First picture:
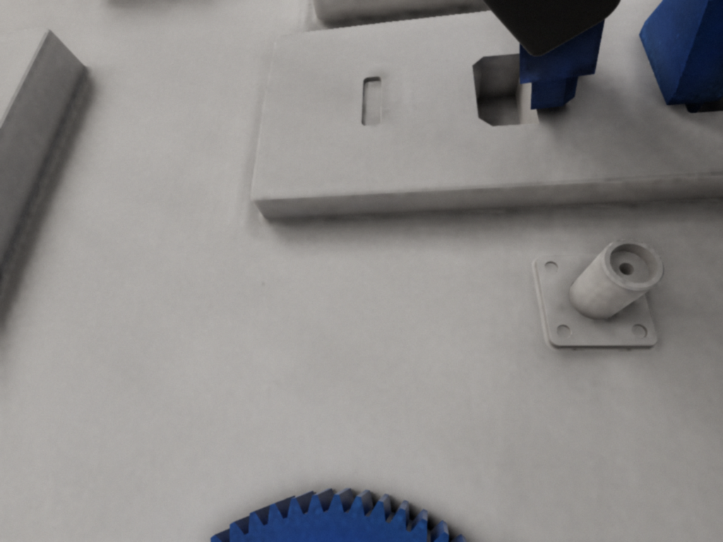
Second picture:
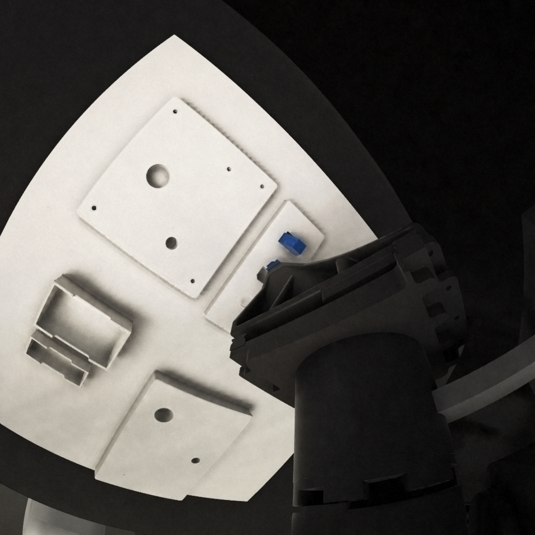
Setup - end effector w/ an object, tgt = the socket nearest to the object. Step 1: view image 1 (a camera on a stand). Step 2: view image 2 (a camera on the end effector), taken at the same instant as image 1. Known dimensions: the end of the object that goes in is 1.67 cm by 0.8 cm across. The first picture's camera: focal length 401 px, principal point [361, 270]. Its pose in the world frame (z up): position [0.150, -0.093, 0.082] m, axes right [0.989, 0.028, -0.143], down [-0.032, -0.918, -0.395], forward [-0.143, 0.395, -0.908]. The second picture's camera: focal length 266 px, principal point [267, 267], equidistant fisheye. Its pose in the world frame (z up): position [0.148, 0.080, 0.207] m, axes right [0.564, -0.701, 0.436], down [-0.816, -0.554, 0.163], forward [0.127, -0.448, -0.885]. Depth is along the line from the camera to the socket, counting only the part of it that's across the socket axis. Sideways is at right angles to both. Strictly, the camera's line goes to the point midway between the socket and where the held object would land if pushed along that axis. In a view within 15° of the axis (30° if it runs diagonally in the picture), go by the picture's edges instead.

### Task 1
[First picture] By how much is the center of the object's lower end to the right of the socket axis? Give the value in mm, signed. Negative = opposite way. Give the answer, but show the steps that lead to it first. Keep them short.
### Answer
Leading end at [553, 76], socket at [503, 88]
Gap along the axis ≈ 2.3 mm
Pushed straight in, it lands at [549, 85]
Its miss has a component of 44.3 px to the right
Scale that way ≈ 4.95 px/mm
Offset = 44.3 / 4.95 = 8.9 mm
So: 8.9
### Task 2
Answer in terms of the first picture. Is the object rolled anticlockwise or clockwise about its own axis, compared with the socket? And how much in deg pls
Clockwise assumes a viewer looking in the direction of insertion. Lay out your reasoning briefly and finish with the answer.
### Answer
Across its leading end, its midline runs from [532, 79] to [574, 73]
Matched to the socket, that would run from [532, 81] to [574, 71]
So it's rolled about 10° clockwise
So: Clockwise, 10°
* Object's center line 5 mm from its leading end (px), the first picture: [554, 55]
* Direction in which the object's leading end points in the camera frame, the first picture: [0.34, 0.42, 0.85]
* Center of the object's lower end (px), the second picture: [275, 269]
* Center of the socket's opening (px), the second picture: [267, 278]
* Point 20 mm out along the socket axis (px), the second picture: [279, 283]
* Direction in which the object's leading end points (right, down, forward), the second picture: [-0.29, -0.30, 0.91]
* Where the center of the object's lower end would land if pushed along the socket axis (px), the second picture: [274, 269]
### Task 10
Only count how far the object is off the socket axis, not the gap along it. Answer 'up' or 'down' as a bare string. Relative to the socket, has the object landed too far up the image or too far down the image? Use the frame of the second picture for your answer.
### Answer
up
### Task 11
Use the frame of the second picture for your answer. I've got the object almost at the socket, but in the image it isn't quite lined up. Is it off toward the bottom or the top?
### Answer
top
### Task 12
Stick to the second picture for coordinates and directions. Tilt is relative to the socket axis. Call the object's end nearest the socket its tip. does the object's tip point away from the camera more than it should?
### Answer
yes
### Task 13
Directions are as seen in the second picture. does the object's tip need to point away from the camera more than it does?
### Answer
no
